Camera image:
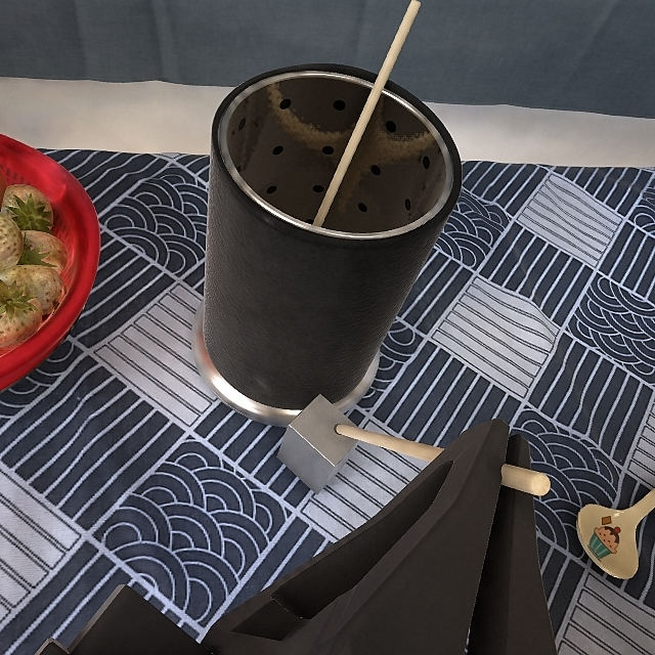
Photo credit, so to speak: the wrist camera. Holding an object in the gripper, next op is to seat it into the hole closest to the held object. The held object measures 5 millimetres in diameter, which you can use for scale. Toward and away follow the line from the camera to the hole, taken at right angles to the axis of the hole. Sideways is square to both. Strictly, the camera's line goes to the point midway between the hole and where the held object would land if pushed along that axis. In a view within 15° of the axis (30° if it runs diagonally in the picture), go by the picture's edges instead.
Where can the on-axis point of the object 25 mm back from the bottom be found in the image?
(350, 431)

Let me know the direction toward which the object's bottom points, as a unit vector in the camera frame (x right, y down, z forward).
[-0.17, 0.11, 0.98]

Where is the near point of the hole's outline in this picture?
(336, 434)

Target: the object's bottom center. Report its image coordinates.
(340, 429)

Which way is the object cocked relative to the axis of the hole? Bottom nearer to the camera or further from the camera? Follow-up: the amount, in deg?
further, 22°

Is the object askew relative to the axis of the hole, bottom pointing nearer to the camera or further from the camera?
further

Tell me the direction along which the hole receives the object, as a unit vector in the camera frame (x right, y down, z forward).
[-0.19, 0.52, 0.83]

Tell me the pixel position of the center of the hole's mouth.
(339, 429)

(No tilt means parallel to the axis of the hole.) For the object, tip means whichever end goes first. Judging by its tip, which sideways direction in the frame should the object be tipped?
Right

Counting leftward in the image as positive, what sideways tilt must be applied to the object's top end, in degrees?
11°

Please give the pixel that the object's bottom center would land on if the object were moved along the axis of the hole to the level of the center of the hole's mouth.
(340, 429)
